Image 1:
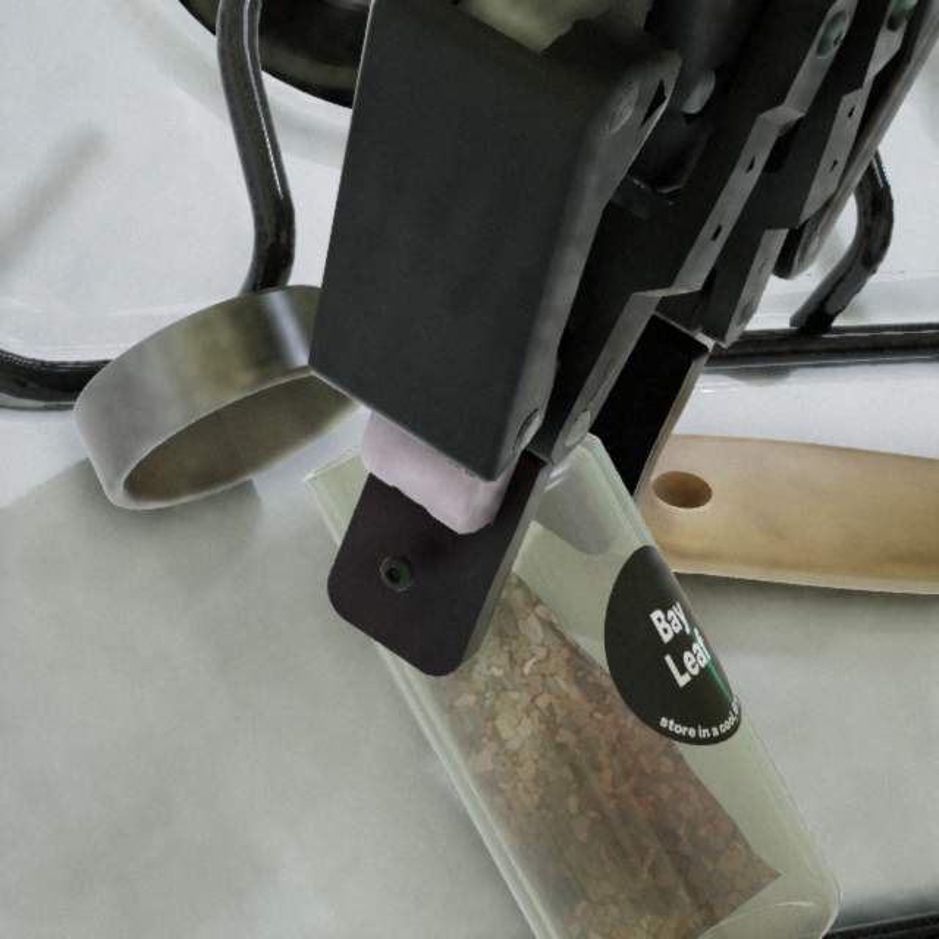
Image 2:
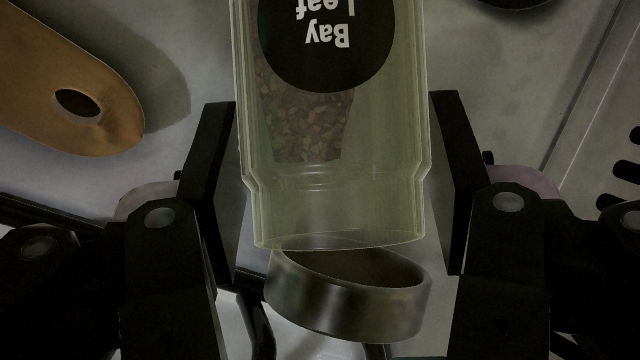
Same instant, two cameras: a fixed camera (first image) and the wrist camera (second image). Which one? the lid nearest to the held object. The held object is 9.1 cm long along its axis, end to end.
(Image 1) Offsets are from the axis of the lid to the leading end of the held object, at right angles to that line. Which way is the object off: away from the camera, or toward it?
toward
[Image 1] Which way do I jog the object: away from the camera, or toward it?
away
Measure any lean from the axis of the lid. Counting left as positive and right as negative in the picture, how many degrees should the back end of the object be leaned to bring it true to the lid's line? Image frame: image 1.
3°
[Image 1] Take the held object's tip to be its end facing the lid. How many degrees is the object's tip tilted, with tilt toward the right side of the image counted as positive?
-3°
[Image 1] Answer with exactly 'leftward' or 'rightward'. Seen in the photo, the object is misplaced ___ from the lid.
rightward
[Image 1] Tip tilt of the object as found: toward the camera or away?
As found, the tip is tilted 17° toward the camera.
